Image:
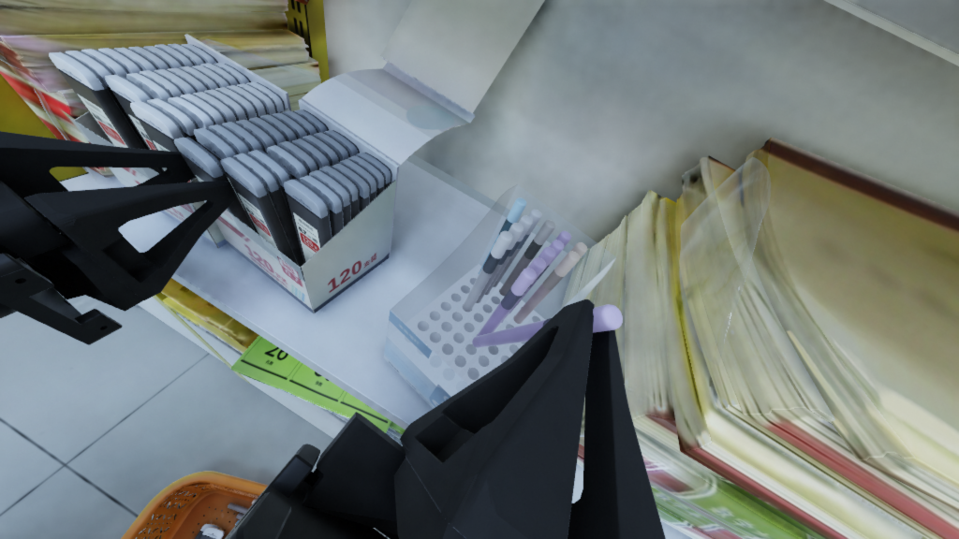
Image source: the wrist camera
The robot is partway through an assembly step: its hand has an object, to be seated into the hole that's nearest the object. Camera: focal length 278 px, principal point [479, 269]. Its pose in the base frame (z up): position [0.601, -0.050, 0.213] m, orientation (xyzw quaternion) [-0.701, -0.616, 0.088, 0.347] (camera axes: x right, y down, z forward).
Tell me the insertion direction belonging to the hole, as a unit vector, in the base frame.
[0.00, 0.00, -1.00]
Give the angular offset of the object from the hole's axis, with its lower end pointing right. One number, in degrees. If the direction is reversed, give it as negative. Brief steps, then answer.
Lower end at [476, 342]
50 mm back along its center line: [505, 336]
If it were straight, that would be at [500, 310]
The difference has a component of 5.1 px right
At about 1.51 px/mm, that's 5.1 / 1.51 = 3.4 mm
Its back end leans asin(3.4 / 50) = 4° that way, so its lower end points left
Final answer: -4
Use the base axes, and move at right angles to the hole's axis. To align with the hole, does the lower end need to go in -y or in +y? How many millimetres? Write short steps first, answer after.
Move right ≈ -0.1 mm, along [0.24, 0.97, 0.00]
Move down in the image ≈ -0.3 mm, along [0.97, -0.24, 0.00]
y: -0.1 × 0.97 + -0.3 × -0.24 = 0.0 mm
Final answer: 0.0 mm
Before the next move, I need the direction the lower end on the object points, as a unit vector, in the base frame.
[-0.33, 0.01, -0.94]
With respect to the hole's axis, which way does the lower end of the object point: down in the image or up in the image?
up
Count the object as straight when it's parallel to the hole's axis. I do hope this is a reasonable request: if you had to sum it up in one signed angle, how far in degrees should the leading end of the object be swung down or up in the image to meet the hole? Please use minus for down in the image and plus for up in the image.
-19°
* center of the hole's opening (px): [471, 349]
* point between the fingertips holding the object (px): [588, 312]
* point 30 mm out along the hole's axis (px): [482, 333]
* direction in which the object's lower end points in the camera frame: [-0.35, 0.30, 0.89]
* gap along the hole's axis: 14.8 mm
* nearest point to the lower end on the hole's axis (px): [476, 341]
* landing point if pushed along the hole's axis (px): [471, 349]
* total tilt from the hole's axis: 19 deg
